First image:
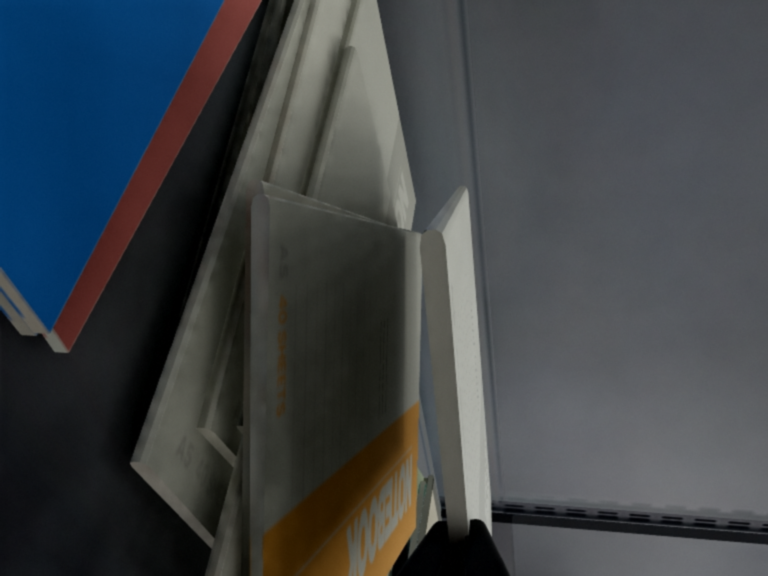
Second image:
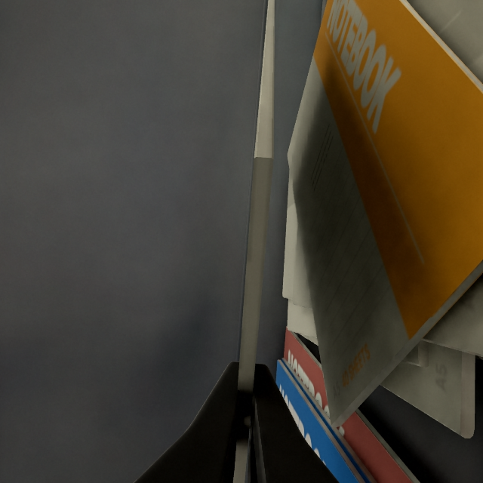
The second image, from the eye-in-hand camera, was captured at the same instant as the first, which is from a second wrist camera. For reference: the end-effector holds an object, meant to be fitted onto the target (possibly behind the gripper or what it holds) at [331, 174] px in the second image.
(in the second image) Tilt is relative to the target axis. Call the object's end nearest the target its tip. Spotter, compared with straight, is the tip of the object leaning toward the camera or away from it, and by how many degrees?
Toward the camera, 8°
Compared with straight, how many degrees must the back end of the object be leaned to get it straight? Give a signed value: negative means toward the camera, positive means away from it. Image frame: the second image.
-8°
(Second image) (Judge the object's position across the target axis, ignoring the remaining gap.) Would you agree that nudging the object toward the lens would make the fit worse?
Yes
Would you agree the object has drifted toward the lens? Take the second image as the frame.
Yes
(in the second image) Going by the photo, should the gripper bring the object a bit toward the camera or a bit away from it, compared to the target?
A bit away from the camera, 21.7 mm.
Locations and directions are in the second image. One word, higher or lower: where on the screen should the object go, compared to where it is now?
higher
